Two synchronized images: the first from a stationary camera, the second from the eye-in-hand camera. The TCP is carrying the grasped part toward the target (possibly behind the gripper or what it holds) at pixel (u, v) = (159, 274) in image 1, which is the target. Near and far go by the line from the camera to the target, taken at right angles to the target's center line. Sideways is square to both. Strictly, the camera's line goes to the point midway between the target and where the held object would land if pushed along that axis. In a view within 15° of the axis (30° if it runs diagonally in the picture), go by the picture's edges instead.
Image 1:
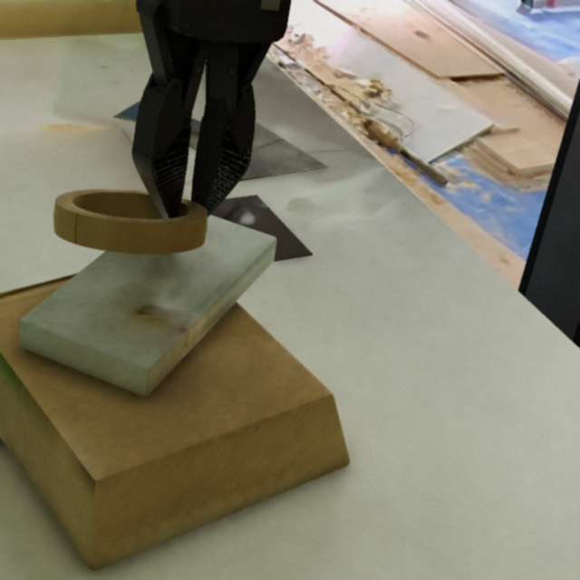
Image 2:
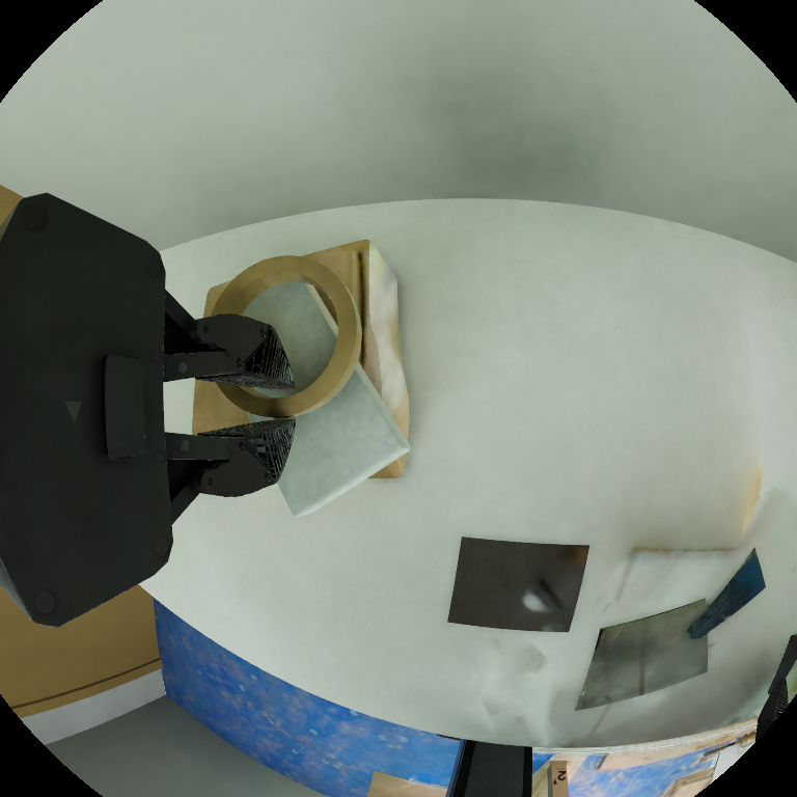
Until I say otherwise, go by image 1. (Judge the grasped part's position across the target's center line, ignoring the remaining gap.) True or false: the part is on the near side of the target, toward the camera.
False

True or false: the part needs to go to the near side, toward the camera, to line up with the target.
True

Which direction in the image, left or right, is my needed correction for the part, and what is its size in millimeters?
Right, 20 mm

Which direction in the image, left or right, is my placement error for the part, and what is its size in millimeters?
Left, 20 mm

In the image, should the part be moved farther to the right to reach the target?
Yes

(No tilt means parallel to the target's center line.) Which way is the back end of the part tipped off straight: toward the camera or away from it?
The back end is tipped away from the camera.
